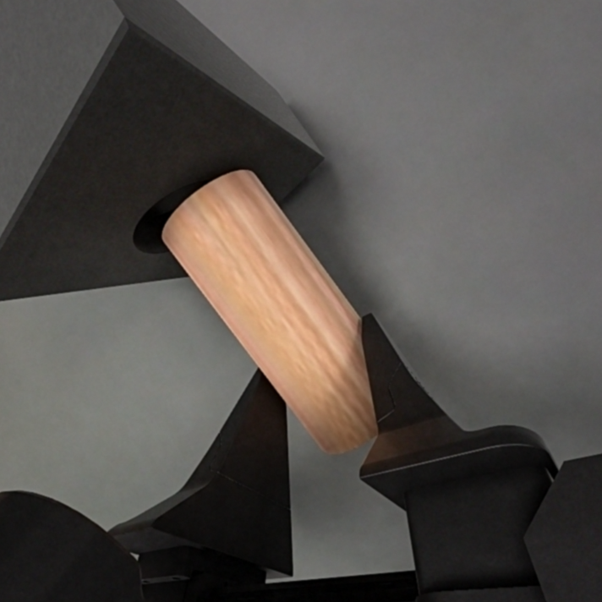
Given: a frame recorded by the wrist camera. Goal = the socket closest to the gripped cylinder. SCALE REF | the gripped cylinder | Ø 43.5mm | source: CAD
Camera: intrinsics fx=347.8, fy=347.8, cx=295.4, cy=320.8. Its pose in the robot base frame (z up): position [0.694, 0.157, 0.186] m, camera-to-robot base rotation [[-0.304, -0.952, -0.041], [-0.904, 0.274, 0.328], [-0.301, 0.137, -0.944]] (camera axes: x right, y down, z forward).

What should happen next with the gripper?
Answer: Swing the gripped cylinder's rear end 2.7° left and 6.4° to the near side, pivoting on its leading end. Shift the gripped cylinder 10.3 mm left and 5.3 mm to the far side. Then guide it straight in.

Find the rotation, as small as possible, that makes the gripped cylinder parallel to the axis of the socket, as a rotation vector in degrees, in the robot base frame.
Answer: [-2, 7, 0]

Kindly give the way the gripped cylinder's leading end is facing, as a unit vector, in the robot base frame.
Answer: [0.95, 0.30, 0.12]

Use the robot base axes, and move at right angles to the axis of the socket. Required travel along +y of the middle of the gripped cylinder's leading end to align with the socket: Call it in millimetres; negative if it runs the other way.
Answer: 11.0
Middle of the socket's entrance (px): [186, 219]
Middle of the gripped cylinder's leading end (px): [210, 209]
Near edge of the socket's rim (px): [166, 195]
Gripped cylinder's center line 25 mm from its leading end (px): [249, 261]
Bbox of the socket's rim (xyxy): [133, 179, 232, 253]
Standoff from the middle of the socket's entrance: 4.2 mm
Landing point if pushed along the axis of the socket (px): [204, 200]
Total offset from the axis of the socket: 11.5 mm
